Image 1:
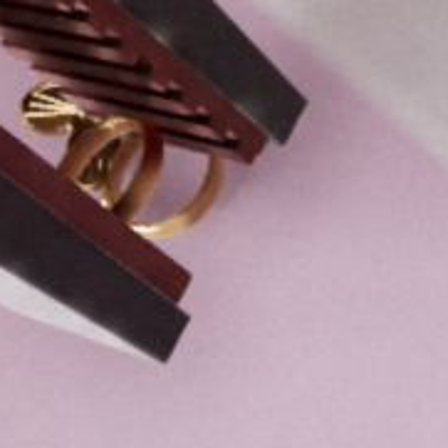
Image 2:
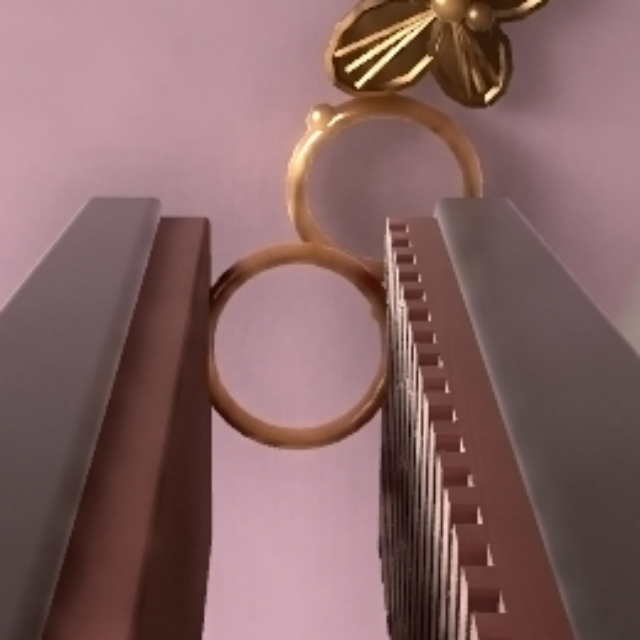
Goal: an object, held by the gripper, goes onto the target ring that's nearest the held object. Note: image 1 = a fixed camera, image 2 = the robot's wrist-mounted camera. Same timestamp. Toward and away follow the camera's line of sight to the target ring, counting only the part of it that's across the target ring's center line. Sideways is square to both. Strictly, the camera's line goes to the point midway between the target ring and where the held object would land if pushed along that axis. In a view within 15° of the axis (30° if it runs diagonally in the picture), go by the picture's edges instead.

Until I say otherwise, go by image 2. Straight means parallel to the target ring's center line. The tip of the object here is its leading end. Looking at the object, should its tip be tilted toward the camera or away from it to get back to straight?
toward

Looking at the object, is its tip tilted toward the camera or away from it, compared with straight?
away

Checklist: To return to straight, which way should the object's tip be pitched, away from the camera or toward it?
The tip should be pitched 15.7° toward the camera.

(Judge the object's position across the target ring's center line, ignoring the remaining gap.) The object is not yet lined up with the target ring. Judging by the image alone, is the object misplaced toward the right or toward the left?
Toward the left

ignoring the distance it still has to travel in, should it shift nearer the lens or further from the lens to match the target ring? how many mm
nearer the lens, 5 mm

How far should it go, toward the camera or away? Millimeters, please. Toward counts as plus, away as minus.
+5 mm

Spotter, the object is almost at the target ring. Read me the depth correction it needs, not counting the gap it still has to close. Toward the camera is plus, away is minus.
+5 mm
